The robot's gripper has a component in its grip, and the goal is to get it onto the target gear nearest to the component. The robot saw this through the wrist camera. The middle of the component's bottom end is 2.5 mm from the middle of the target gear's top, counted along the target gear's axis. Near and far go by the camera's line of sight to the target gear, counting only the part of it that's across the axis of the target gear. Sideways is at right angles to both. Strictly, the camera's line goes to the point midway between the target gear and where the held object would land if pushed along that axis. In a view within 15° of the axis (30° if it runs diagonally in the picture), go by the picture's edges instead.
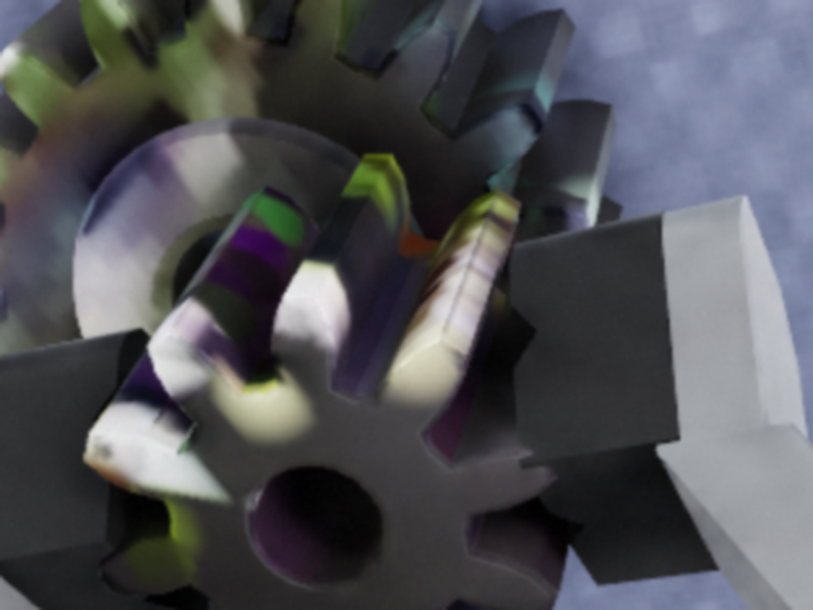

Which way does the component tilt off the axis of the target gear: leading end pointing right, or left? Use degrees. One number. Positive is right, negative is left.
1
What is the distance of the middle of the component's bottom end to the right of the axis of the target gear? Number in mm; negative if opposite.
10.7
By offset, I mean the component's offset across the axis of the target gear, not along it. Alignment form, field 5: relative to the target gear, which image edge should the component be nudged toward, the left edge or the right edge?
Left edge
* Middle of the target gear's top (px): (247, 306)
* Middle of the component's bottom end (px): (391, 353)
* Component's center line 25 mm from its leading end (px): (316, 527)
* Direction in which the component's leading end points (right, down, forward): [0.21, -0.42, 0.88]
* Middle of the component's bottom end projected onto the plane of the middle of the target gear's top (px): (397, 338)
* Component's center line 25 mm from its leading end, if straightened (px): (320, 529)
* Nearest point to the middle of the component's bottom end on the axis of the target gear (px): (239, 321)
